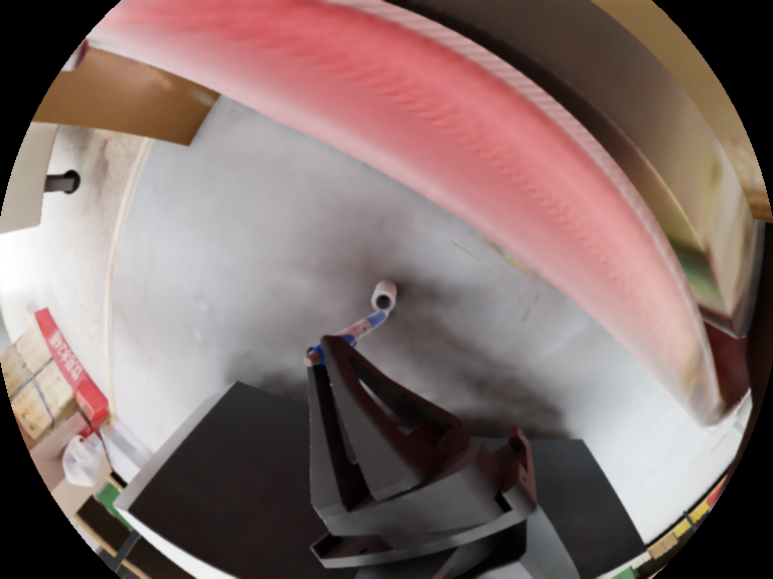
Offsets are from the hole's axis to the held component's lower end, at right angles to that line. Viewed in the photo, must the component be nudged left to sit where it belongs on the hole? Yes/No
Yes
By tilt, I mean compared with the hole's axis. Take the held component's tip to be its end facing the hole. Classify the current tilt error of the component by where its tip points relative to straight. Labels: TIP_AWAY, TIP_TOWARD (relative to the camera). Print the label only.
TIP_AWAY
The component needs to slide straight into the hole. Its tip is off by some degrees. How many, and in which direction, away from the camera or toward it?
8.0 degrees, away from the camera.
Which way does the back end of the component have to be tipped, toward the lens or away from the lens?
Away from the lens
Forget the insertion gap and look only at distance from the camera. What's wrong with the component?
Too far from the camera.
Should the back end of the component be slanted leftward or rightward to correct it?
It should be slanted rightward.
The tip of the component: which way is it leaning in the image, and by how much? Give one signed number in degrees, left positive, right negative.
-12.7°
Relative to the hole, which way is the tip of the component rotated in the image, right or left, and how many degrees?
Right, 12.7 degrees
